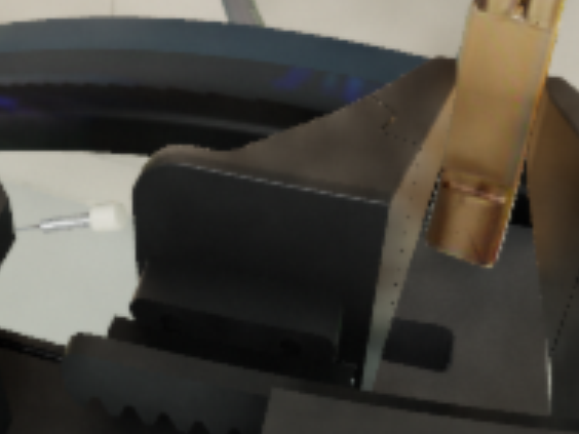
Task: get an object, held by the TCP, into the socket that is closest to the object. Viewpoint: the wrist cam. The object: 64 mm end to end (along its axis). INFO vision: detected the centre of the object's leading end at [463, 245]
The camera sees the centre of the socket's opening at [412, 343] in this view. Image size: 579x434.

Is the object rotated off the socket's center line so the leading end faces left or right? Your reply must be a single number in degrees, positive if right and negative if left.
0
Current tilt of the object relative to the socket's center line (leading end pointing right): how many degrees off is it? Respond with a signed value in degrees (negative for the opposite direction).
0
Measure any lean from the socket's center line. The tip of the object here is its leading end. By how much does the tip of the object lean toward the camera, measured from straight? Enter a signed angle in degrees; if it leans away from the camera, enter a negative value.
-5°
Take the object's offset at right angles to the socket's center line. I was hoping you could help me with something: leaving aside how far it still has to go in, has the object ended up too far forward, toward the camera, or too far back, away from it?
forward
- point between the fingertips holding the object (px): [502, 84]
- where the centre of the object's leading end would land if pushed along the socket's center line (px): [437, 354]
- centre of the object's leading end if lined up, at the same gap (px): [436, 234]
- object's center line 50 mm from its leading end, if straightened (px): [516, 22]
